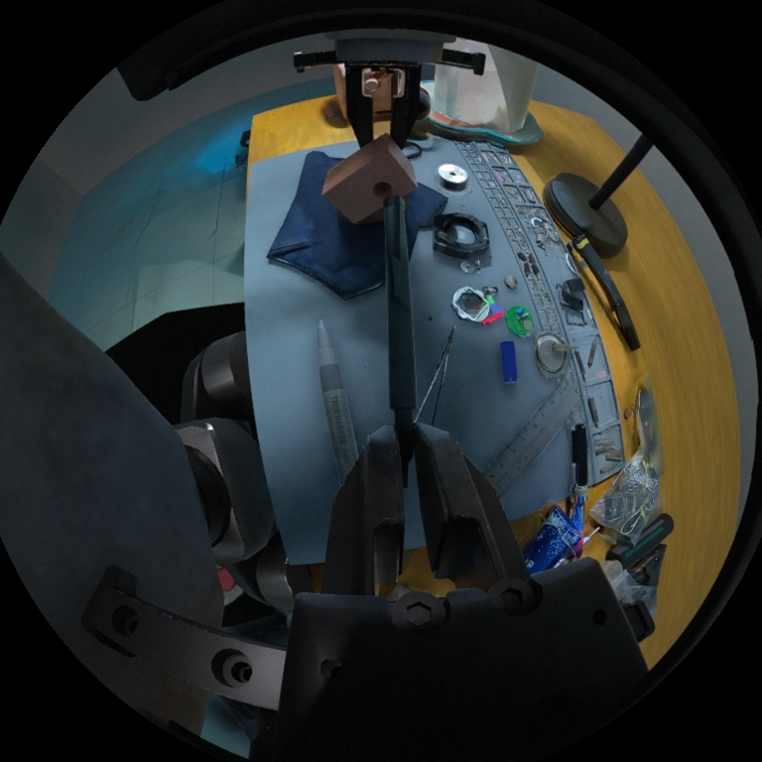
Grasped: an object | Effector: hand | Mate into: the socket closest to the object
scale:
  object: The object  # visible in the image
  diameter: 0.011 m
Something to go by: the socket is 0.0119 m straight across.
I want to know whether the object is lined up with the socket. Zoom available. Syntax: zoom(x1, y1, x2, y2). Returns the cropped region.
zoom(350, 120, 470, 240)
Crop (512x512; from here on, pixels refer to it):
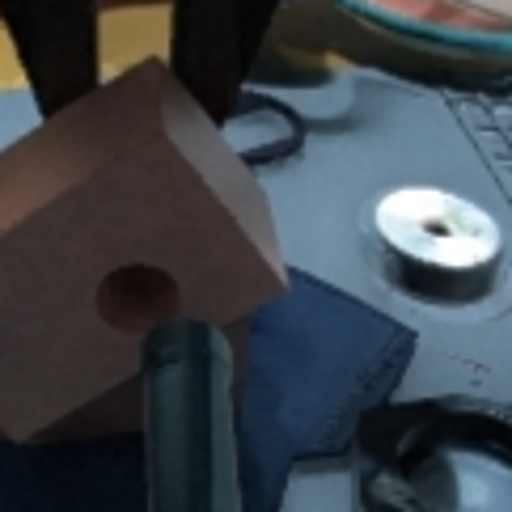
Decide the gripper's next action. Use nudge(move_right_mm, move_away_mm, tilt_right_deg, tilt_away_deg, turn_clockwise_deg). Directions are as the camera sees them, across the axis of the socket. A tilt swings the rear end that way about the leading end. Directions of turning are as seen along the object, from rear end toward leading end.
nudge(-5.4, 3.2, 1, -8, 0)
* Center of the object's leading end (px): (183, 346)
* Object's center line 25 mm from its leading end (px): (192, 486)
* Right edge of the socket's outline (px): (183, 297)
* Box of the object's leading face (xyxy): [138, 313, 229, 378]
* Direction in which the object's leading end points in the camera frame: [-0.02, -0.97, 0.23]
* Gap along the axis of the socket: 18.4 mm
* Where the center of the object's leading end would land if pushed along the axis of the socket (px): (177, 278)
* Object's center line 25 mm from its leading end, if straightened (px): (194, 463)
